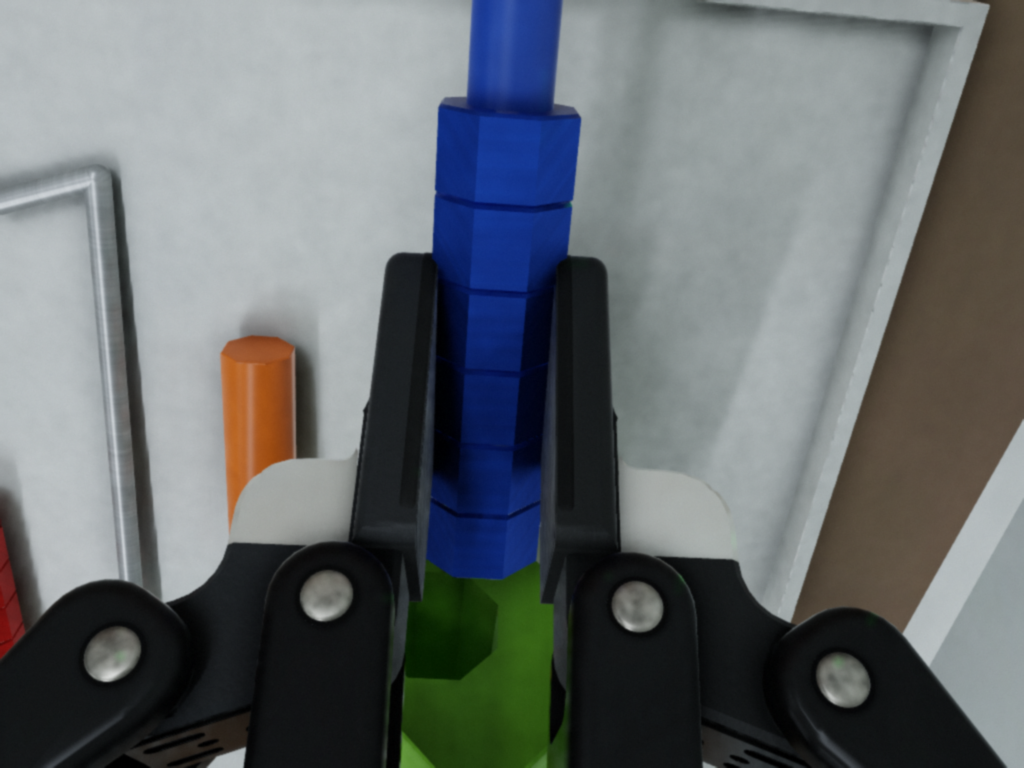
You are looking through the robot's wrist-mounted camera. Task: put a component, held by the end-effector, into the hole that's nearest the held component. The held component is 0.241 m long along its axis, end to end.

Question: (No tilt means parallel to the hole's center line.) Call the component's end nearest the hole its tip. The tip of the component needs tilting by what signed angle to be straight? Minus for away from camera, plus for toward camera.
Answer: -20.3°
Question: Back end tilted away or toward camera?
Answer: away
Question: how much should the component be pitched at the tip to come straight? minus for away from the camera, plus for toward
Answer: -20.3°
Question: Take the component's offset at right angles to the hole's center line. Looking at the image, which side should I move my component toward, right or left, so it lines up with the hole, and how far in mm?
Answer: Left, 5.0 mm
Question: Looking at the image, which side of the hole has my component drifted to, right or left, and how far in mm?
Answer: Right, 5.0 mm
